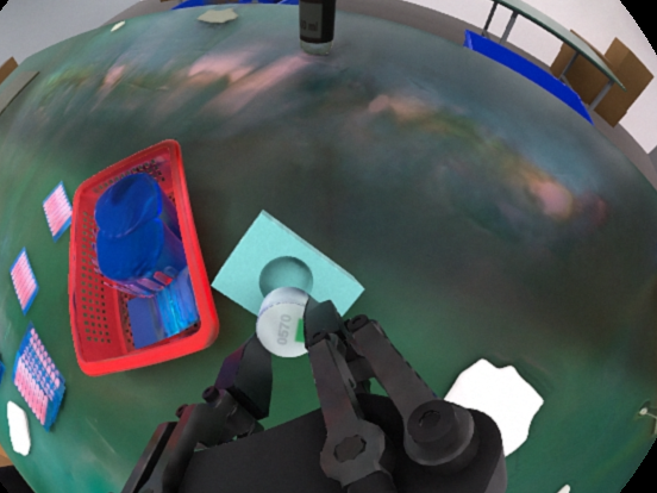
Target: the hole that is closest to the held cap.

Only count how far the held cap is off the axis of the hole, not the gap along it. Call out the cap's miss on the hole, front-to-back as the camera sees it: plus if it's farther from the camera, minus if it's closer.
+9.3 mm

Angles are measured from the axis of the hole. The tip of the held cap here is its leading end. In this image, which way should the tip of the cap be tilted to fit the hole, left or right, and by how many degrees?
Left, 6 degrees

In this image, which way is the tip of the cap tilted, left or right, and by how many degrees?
Right, 6 degrees

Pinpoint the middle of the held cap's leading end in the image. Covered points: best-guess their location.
[289, 313]

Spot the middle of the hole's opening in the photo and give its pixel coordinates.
[286, 282]

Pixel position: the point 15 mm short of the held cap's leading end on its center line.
[287, 325]

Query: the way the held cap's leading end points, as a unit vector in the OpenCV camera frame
[-0.05, -0.18, 0.98]

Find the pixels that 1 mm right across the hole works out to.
1.6

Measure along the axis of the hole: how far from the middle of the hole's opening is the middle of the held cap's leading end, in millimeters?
24.3 mm

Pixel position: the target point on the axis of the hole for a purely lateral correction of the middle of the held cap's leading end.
[288, 298]

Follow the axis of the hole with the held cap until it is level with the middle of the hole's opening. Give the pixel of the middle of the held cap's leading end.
[286, 296]
